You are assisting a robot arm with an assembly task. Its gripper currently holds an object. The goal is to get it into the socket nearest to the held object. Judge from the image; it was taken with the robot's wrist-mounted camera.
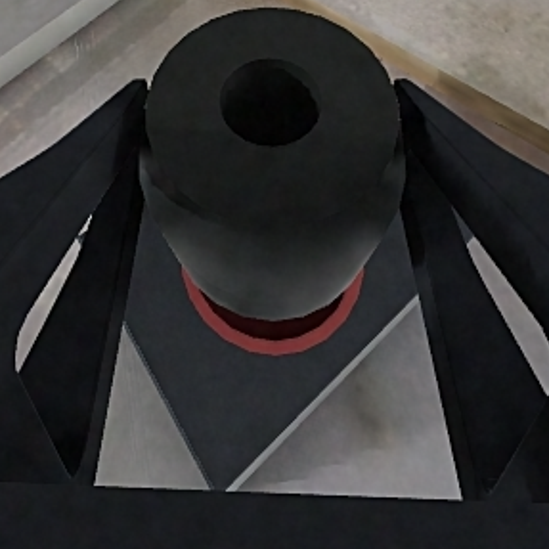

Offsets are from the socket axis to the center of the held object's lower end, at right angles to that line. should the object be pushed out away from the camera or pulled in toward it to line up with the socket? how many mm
pushed out away from the camera, 9 mm
